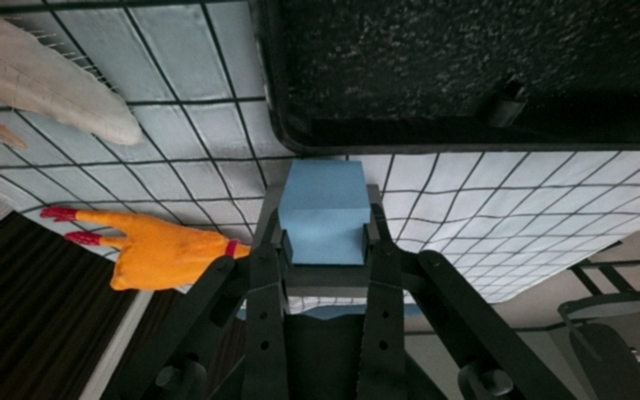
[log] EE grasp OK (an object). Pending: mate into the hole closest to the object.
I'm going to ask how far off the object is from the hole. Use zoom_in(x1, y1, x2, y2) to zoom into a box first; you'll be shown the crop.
zoom_in(250, 170, 430, 350)
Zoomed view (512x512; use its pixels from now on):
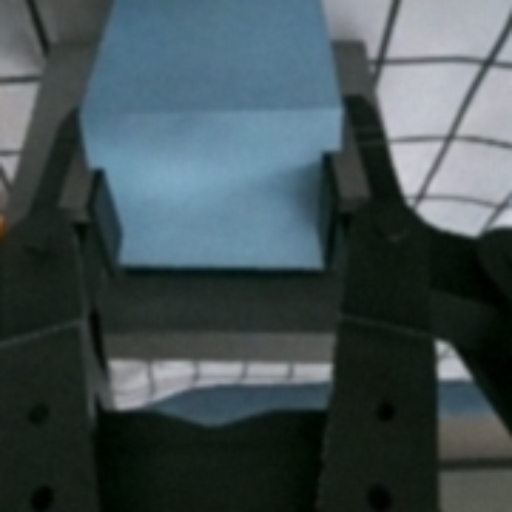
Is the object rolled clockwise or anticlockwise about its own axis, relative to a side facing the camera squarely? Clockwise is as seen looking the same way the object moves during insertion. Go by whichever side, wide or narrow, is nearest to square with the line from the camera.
clockwise
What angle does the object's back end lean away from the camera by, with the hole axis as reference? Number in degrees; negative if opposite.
+8
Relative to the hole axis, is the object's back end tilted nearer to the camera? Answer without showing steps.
no
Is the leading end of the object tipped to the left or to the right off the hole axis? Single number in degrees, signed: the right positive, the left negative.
+2
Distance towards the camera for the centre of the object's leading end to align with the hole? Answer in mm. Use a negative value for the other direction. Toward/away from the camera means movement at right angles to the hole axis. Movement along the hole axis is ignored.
-2.7
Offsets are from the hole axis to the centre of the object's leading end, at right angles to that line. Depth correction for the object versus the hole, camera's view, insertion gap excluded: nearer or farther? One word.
farther
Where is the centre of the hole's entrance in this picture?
(221, 183)
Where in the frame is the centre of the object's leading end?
(221, 179)
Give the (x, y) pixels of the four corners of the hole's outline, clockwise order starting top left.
(135, 107), (308, 108), (330, 279), (114, 275)
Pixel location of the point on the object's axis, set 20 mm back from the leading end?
(218, 124)
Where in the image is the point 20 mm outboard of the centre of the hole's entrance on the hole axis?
(222, 139)
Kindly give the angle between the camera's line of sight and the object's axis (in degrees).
40
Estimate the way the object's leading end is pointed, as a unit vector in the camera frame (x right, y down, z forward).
[0.06, 0.76, 0.65]
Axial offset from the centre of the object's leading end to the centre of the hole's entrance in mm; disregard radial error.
6.0 mm
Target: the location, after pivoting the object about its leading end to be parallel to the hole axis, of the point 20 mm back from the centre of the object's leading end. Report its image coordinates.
(221, 133)
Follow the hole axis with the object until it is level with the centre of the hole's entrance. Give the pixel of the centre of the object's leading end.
(220, 192)
